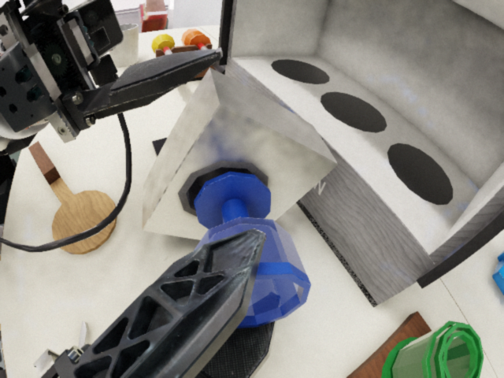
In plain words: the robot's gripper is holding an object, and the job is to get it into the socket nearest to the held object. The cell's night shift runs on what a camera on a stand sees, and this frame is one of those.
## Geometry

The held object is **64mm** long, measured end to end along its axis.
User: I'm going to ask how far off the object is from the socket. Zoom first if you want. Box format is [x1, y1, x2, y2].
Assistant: [110, 110, 330, 330]
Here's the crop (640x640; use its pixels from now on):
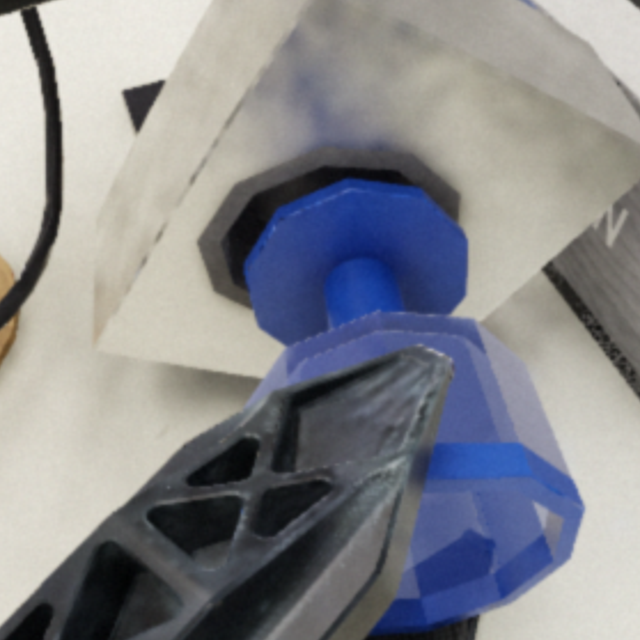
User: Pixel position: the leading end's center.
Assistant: (357, 273)
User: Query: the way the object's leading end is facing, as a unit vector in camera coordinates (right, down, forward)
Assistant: [-0.19, -0.58, 0.79]
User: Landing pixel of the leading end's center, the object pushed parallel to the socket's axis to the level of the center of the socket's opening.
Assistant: (350, 242)
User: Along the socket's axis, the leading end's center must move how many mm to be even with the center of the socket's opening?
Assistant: 7.8 mm
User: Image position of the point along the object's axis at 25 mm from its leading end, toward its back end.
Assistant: (377, 366)
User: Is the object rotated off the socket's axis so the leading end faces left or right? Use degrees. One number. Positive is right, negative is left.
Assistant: 1
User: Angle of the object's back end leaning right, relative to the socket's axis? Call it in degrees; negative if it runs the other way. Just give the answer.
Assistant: -1
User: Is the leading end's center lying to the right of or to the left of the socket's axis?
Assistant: Right
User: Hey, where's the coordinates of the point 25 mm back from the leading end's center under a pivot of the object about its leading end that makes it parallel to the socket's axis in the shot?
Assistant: (385, 385)
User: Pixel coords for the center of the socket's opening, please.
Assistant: (332, 244)
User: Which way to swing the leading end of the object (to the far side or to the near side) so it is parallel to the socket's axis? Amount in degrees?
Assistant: 14° to the near side
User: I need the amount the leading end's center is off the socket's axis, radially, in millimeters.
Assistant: 3.5
